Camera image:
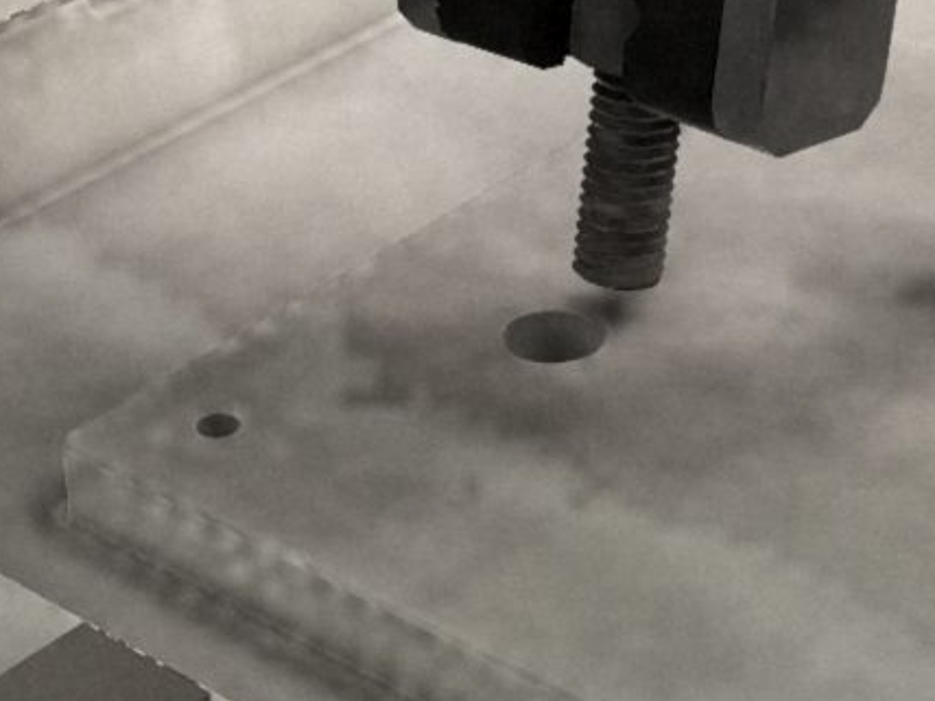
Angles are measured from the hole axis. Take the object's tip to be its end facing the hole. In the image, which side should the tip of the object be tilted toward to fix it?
Right
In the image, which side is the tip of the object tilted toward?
Left
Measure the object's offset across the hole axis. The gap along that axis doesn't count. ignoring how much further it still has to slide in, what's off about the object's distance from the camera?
it's too far
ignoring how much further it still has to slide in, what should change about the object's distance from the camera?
make it closer
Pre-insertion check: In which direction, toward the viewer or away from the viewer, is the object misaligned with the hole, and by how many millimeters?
Away from the viewer, 4.4 mm
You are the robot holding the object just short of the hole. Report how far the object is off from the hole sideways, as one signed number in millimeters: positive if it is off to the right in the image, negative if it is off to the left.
+5.7 mm
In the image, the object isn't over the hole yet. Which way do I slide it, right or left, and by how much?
Left, 5.7 mm
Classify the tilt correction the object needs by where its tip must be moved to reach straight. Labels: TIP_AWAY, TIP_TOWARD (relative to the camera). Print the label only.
TIP_AWAY
